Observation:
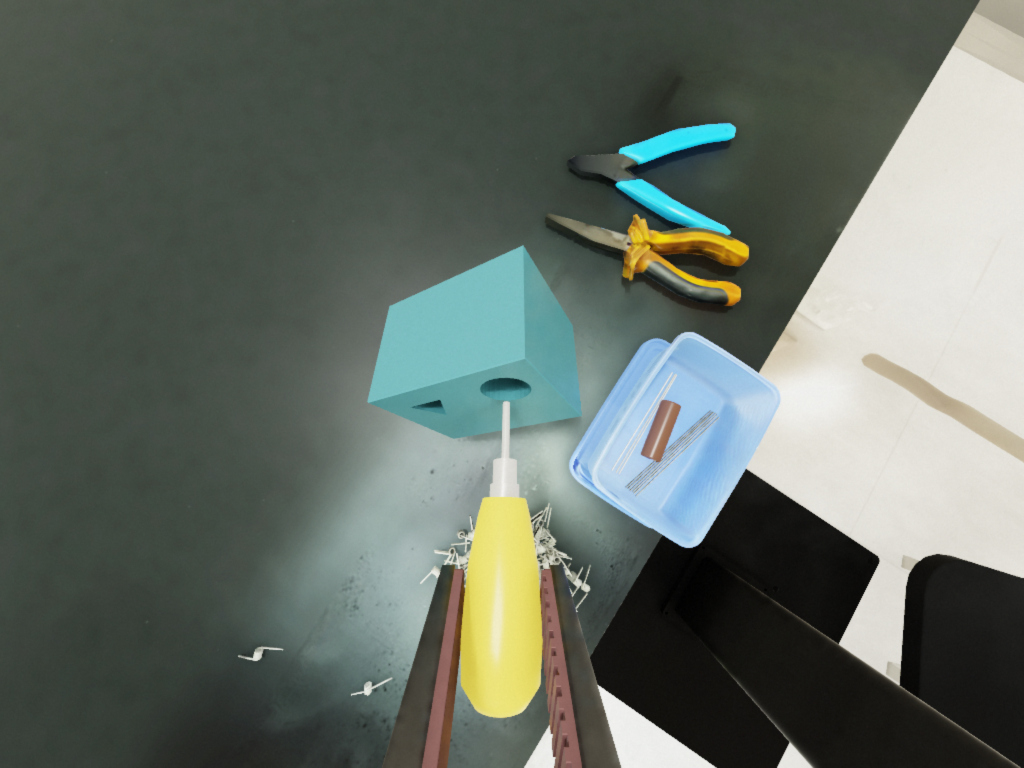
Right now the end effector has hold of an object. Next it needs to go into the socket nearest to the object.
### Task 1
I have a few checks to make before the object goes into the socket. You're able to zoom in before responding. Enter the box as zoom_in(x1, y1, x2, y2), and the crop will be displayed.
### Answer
zoom_in(380, 340, 620, 580)
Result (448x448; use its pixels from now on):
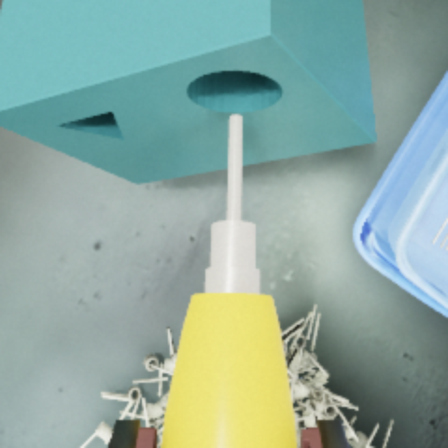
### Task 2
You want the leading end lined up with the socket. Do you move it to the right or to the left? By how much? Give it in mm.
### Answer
left, 0.4 mm
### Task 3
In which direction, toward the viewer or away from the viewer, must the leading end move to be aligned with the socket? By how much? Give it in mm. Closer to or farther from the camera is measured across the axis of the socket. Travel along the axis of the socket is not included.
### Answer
toward, 7.9 mm
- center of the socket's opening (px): (234, 93)
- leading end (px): (236, 117)
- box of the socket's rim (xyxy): [186, 70, 282, 112]
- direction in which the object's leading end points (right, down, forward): [0.01, -0.91, 0.41]
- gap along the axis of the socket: 2.1 mm
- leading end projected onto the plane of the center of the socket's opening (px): (236, 108)
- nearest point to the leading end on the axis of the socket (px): (234, 102)
